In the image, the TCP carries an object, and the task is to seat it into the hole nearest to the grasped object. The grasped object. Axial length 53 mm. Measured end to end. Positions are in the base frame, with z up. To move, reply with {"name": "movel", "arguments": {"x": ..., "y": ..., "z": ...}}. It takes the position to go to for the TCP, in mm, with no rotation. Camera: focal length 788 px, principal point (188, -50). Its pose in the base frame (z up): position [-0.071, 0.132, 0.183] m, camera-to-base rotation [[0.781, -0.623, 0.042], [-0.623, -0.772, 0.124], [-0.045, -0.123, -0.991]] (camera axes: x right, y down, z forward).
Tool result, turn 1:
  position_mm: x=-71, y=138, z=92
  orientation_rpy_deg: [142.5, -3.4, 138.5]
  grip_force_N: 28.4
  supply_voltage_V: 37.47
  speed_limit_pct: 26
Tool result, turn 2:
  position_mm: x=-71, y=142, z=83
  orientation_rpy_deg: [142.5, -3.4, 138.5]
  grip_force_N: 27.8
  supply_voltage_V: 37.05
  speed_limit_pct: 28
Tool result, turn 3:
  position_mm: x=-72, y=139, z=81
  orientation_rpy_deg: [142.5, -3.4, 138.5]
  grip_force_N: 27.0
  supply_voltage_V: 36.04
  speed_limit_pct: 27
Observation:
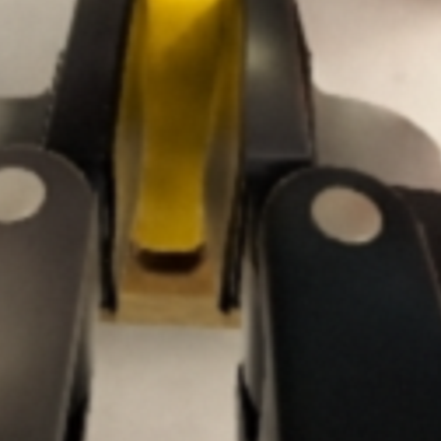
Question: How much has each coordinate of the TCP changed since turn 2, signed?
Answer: x=-1, y=-3, z=-2
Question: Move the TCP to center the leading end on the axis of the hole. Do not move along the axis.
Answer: {"name": "movel", "arguments": {"x": -67, "y": 145, "z": 75}}
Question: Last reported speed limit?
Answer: 27%
